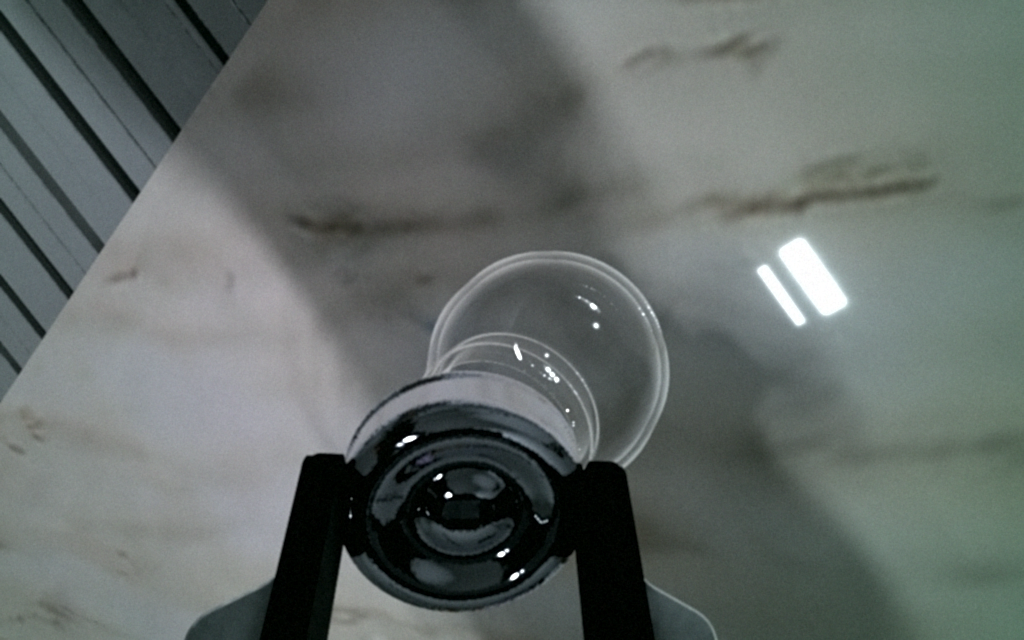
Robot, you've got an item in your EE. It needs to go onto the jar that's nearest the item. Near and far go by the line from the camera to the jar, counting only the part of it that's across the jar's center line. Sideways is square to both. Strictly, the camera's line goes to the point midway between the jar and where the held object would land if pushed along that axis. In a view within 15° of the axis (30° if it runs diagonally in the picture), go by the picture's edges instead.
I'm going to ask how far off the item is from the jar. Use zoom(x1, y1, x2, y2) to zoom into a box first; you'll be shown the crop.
zoom(240, 270, 610, 640)
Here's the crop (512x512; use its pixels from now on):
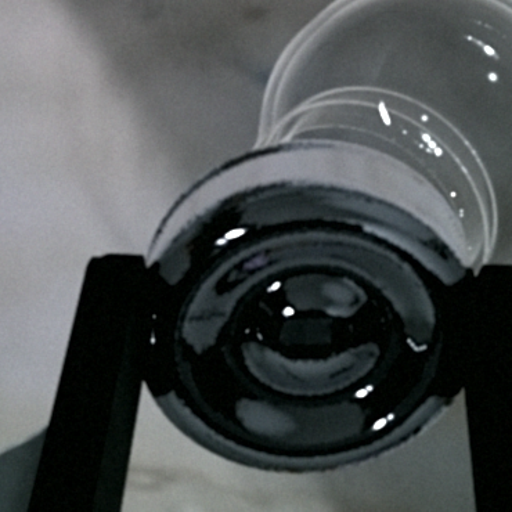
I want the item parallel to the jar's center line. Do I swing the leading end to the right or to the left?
right
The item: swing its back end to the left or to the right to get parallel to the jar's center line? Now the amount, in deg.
left, 22°
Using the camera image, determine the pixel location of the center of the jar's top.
(348, 238)
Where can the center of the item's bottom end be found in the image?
(310, 286)
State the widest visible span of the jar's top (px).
264 px
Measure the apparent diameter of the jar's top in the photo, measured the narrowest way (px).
214 px
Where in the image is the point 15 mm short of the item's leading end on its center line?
(312, 348)
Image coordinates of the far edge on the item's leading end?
(236, 404)
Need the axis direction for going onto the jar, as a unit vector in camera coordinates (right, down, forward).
[0.34, -0.30, 0.89]
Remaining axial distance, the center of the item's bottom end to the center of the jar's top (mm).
16 mm
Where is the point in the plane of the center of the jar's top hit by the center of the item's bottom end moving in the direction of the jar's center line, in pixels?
(347, 238)
